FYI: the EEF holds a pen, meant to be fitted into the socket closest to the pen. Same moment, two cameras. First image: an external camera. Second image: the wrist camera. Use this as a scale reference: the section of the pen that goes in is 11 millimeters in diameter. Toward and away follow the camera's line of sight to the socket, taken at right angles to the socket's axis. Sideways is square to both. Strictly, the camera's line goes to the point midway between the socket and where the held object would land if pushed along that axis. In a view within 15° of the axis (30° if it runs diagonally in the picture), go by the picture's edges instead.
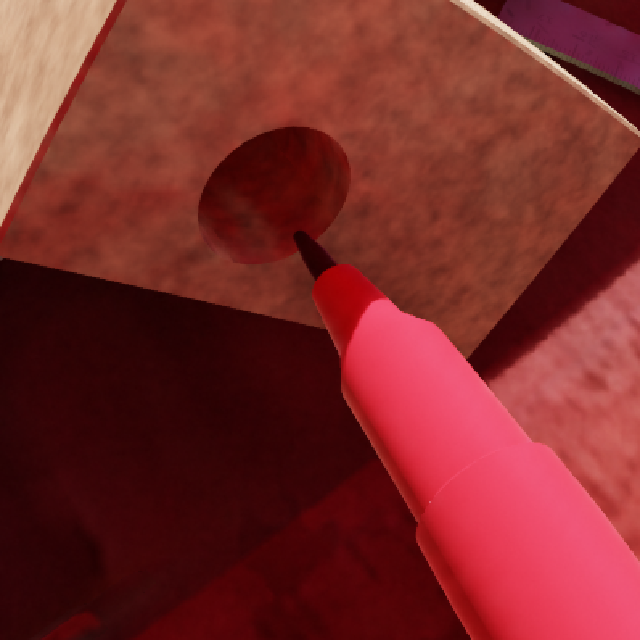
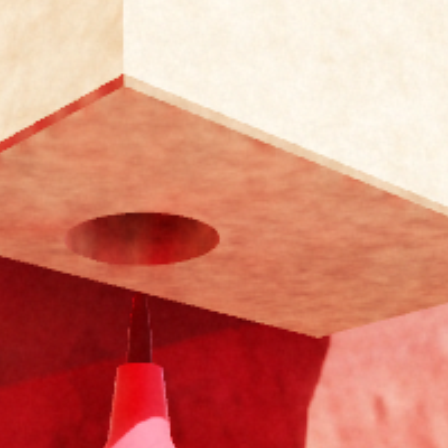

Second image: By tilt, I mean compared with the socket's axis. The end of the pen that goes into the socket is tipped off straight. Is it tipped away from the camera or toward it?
away

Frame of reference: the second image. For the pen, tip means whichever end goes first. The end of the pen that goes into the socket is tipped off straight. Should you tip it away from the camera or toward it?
toward
